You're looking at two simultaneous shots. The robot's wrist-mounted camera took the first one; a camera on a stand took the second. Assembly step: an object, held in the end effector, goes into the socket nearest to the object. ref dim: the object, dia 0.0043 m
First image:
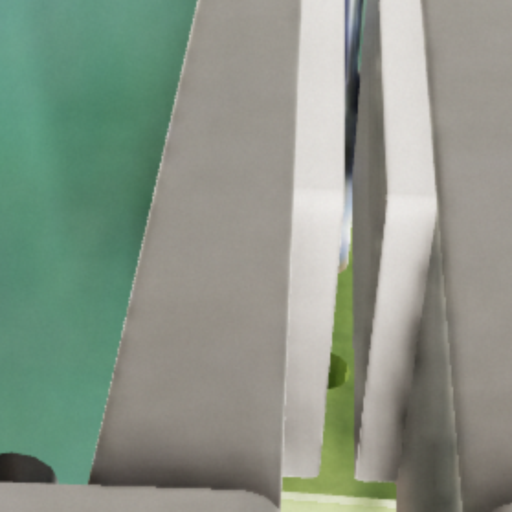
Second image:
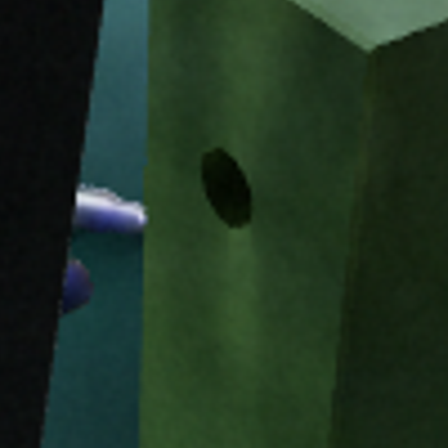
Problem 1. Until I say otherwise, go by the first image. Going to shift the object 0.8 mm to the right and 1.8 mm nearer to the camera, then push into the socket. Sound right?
No. Tilt the object's rear end 3.9° to the right and 2.5° further from the camera, pivoting on its leading end. Then make that move, and guide it straight in.
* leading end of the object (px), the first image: (331, 266)
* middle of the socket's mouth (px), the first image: (322, 369)
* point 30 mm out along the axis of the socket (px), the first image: (364, 110)
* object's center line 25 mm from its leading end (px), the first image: (347, 40)
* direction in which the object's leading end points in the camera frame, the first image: [-0.08, 0.85, 0.52]
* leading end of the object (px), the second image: (80, 279)
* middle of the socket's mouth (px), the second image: (226, 188)
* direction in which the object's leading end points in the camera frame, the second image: [0.77, -0.28, 0.57]
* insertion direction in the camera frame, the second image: [0.81, -0.28, 0.51]
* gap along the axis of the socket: 11.2 mm
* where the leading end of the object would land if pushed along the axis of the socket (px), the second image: (230, 217)
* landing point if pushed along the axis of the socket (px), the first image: (316, 356)

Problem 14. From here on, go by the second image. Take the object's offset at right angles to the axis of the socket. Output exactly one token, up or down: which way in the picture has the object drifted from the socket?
down

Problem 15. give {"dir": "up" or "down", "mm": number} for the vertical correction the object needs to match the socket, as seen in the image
{"dir": "up", "mm": 1.8}
